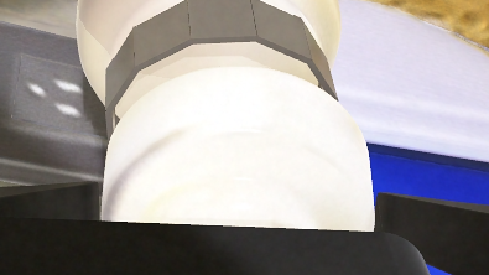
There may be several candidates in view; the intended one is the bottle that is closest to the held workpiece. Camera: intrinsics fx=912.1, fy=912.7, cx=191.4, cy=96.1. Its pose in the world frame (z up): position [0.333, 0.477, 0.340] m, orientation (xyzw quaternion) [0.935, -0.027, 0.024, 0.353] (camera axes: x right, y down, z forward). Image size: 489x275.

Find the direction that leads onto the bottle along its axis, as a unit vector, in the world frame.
[0.00, 0.00, -1.00]

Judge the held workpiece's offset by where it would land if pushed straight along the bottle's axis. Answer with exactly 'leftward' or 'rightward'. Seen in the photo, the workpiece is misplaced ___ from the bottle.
rightward

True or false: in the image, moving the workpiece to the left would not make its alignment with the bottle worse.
True

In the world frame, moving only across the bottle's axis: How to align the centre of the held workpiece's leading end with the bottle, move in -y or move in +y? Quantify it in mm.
+y, 1 mm

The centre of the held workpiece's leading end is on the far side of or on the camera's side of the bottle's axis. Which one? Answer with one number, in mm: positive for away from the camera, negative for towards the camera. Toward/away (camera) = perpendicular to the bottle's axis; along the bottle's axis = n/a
1

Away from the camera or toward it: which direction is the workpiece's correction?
Toward the camera.

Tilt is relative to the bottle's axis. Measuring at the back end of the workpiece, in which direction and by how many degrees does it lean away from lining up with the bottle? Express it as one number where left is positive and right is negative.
+6°

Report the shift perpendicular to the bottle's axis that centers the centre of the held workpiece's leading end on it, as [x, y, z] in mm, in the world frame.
[-2.2, 0.7, 0.0]

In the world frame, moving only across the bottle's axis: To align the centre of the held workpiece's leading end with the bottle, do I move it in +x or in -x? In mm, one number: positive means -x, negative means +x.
2

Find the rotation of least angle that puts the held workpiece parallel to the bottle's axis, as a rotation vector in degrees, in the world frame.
[0, 6, 0]

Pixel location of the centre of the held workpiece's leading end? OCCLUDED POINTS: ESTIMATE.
[237, 169]

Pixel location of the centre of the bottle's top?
[222, 129]

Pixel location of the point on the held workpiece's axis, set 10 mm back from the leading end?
[237, 207]

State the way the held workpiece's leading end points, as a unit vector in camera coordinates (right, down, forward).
[0.04, -0.67, 0.75]

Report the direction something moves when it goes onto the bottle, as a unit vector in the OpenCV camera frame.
[-0.06, -0.66, 0.75]

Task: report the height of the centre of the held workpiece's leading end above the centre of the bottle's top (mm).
12 mm

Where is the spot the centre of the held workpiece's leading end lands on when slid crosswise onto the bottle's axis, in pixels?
[227, 168]

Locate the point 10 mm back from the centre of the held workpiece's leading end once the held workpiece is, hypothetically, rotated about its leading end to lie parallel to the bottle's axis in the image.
[242, 206]

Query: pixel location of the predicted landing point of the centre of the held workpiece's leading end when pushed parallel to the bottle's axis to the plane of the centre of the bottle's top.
[232, 130]
